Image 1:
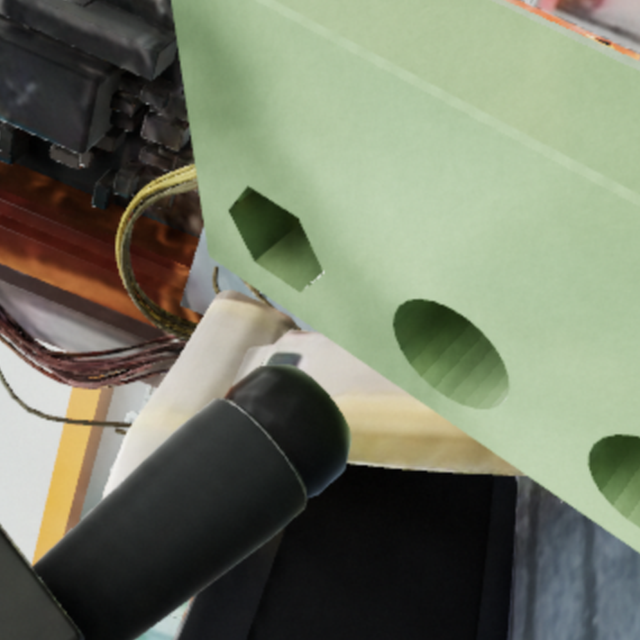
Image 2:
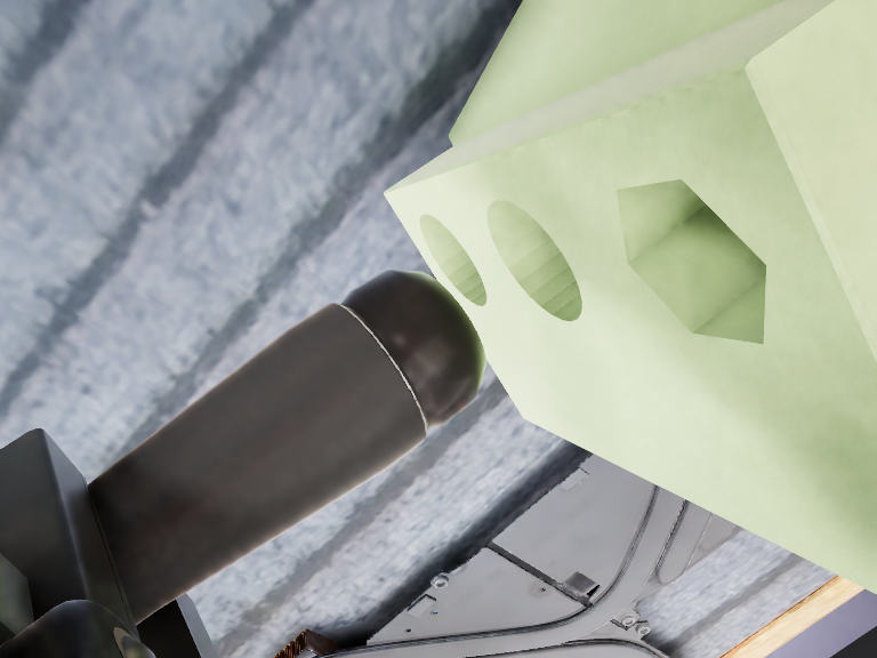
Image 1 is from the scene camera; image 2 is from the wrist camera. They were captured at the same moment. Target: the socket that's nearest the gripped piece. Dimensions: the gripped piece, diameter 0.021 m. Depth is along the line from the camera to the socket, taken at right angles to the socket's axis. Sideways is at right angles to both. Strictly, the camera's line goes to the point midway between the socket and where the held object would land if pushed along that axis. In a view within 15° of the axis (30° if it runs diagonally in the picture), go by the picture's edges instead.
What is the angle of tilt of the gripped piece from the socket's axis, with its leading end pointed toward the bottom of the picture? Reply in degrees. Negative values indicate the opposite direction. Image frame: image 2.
1

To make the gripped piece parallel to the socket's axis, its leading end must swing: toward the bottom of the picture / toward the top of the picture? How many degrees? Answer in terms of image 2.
up, 1 degree

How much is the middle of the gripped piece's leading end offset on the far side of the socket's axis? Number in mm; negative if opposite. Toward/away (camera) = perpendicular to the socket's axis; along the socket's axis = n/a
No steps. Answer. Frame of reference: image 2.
-11.5

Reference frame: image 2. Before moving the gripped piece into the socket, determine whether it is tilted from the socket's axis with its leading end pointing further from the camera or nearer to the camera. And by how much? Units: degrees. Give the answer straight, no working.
further, 7 degrees
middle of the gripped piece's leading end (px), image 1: [322, 399]
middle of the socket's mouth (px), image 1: [449, 355]
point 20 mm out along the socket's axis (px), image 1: [370, 440]
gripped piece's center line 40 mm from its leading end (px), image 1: [111, 578]
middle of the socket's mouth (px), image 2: [532, 261]
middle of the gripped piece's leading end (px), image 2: [455, 316]
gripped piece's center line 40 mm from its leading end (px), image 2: [188, 502]
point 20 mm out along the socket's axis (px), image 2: [429, 336]
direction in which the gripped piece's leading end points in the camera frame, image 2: [0.78, -0.54, 0.32]
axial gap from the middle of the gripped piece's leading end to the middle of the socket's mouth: 17.7 mm
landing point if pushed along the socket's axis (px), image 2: [557, 244]
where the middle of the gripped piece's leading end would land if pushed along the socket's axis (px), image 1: [392, 330]
